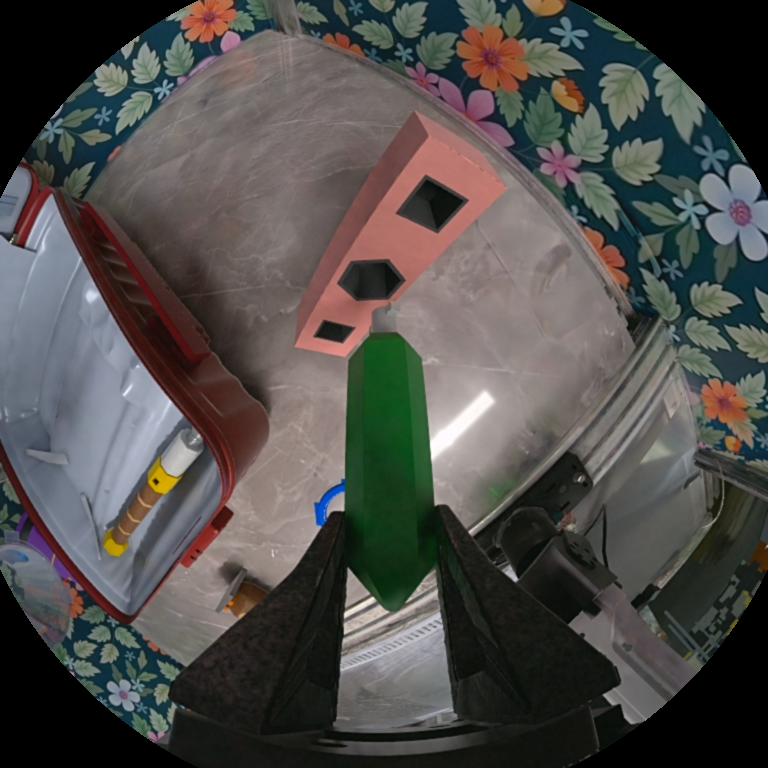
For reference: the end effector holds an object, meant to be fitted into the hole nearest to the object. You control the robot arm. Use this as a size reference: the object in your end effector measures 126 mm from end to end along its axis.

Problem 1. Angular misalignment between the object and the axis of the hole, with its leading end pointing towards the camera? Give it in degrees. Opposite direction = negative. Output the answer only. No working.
-6
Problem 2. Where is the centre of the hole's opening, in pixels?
(371, 281)
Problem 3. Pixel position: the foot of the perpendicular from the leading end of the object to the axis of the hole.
(372, 317)
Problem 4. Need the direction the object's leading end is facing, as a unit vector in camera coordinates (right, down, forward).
[-0.02, -0.88, 0.48]
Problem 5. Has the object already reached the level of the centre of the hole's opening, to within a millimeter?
No
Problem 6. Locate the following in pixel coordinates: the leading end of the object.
(383, 314)
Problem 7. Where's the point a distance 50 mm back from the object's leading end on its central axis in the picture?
(386, 409)
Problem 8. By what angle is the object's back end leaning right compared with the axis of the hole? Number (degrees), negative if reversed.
-1
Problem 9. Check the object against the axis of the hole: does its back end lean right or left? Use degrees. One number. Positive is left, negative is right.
1
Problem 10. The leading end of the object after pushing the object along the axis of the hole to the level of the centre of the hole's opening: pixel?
(381, 278)
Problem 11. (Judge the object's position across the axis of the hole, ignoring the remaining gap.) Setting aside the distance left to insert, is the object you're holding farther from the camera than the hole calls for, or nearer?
Nearer
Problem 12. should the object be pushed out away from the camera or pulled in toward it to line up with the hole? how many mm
pushed out away from the camera, 2.1 mm
